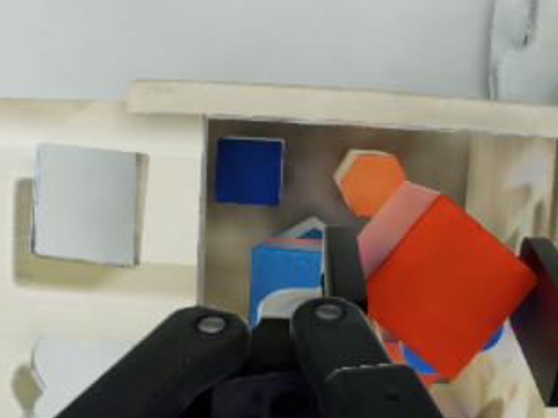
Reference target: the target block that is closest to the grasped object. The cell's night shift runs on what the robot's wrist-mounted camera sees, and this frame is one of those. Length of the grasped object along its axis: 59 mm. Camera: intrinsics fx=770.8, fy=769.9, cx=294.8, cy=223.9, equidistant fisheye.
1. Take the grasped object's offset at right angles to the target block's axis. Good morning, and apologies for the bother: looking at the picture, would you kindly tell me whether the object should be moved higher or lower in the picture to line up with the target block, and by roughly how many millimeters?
Higher, by 11.5 mm

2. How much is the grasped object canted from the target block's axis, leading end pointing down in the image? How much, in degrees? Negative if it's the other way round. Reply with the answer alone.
2

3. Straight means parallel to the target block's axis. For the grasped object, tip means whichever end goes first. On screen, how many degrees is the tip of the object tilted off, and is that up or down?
2°, down

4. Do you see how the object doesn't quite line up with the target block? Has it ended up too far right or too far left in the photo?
It's ended up too far right.

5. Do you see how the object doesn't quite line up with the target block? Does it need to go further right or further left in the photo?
It needs to go further left.

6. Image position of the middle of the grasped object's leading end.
(410, 250)

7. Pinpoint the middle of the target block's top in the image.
(375, 186)

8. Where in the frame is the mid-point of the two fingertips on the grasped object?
(434, 268)

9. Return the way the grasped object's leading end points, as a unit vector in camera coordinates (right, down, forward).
[0.00, -0.10, 0.99]

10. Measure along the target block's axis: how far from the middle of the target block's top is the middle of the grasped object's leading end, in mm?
Can't tell exactly from nearly end-on: about 76 to 106 mm. A side view would help.

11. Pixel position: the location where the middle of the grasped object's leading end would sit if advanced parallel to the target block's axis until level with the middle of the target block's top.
(378, 215)

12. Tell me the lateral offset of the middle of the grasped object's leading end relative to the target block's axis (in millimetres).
11.6 mm
